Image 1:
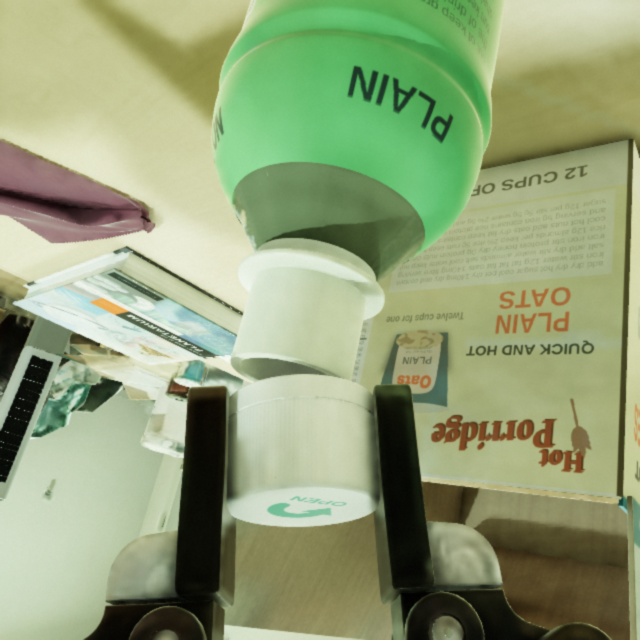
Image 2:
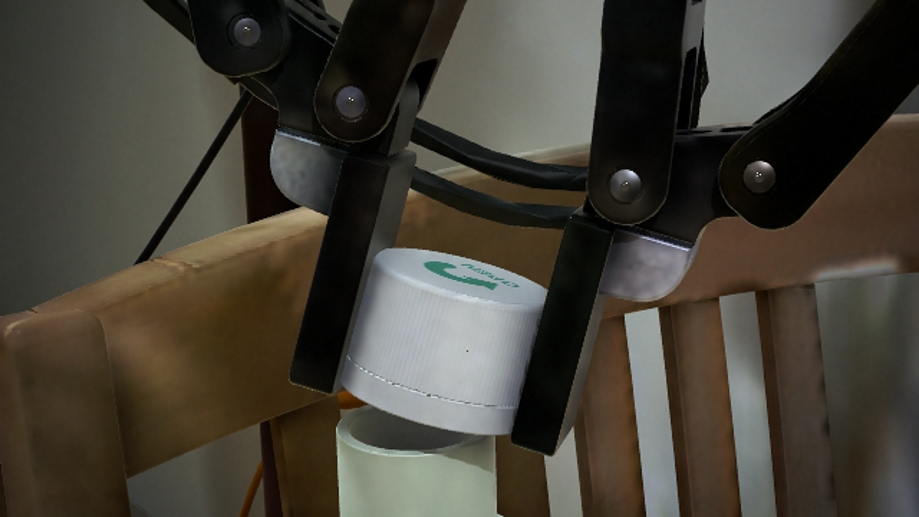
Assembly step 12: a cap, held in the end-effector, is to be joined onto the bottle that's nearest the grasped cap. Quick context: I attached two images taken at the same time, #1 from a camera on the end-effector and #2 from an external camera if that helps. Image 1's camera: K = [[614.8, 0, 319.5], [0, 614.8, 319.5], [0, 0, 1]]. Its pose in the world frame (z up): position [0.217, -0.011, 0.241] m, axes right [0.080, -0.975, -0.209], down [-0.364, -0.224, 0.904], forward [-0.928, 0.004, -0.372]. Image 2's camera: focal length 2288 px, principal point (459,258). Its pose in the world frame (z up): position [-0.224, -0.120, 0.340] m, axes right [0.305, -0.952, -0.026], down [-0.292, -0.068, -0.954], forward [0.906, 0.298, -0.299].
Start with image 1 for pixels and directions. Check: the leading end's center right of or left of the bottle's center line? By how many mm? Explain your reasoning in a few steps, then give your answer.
Leading end at (301,407), bottle at (289,377)
Gap along the axis ≈ 5.0 mm
Pushed straight on, it lands at (306,384)
Its miss has a component of 18.2 px right
Scale that way ≈ 4.82 px/mm
Offset = 18.2 / 4.82 = 3.8 mm
Final answer: 3.8 mm right
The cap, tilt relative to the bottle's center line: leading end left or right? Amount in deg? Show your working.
Leading end at (301,407)
20 mm back along its center line: (303,505)
If it were straight, that would be at (278,506)
The difference has a component of 23.4 px right
At about 5.23 px/mm, that's 23.4 / 5.23 = 4.5 mm
Its back end leans asin(4.5 / 20) = 13° that way, so its leading end points left
Final answer: 13 degrees left
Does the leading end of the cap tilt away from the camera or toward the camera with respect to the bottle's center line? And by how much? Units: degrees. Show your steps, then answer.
If it were straight, the cap would be seen about 76° from end-on
It's seen about 66° from end-on
Its back end leans 76 - 66 = 10° toward the camera, so its leading end points away from the camera
Final answer: 10 degrees away
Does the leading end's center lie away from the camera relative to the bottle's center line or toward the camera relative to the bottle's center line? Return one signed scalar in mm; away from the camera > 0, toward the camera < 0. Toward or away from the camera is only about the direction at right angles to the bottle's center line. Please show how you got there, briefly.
Image 1: leading end at (301,407), bottle at (289,377)
Image 2: leading end at (433,400), bottle at (415,424)
Let g be the gap along the axis, d the offset away from image 1's camera, and s the offset to the right in image 1
s ≈ 3.8 mm
In image 1 it looks 5.3 mm out along the axis: 0.96 g + 0.28 d = 5.3
In image 2 it looks 3.6 mm out along the axis: 0.93 g - 0.34 d - 0.13 s = 3.6
Solving: g = 5.0 mm, d = 1.7 mm
Final answer: 1.7
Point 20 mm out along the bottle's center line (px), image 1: (265,474)
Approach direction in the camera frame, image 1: [0.21, -0.90, 0.37]
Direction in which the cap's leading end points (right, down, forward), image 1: [-0.03, -0.85, 0.52]
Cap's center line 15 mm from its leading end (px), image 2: (456,310)
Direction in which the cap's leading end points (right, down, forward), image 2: [-0.25, 0.95, 0.19]
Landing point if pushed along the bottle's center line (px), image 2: (434,430)
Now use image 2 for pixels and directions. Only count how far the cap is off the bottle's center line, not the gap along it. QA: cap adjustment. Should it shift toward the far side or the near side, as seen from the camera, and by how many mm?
Far side, 3.0 mm
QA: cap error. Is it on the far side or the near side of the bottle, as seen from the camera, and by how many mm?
Near side, 3.0 mm
